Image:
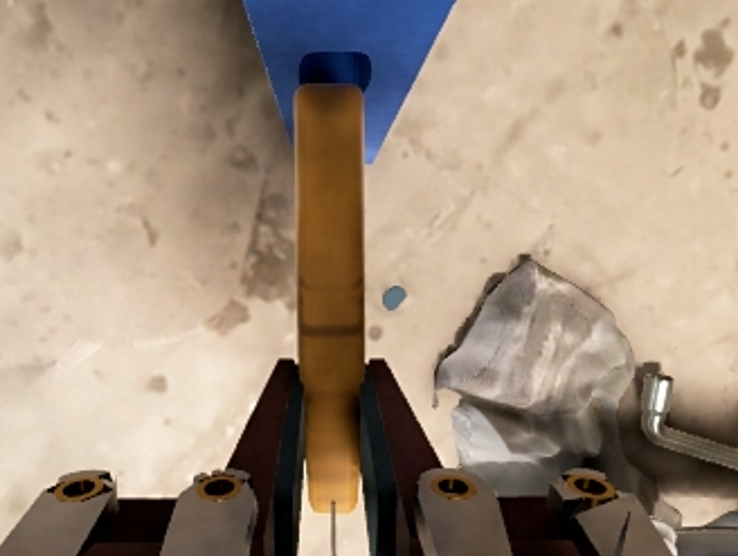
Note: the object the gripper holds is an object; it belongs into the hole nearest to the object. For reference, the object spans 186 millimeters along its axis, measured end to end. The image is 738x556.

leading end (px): [328, 92]
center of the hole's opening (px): [334, 78]
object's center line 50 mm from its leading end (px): [330, 296]
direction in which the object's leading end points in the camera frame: [-0.01, -1.00, -0.03]
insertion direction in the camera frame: [-0.01, -0.99, -0.13]
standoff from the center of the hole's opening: 4 mm
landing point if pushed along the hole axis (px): [328, 74]
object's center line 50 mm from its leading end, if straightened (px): [331, 295]
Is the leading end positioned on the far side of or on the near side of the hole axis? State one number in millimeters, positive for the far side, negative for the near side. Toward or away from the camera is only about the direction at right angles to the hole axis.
-4
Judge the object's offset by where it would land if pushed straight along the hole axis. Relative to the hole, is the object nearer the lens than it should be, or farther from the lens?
Nearer
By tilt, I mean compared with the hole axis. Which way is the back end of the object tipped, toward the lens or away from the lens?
Toward the lens
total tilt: 5.5°
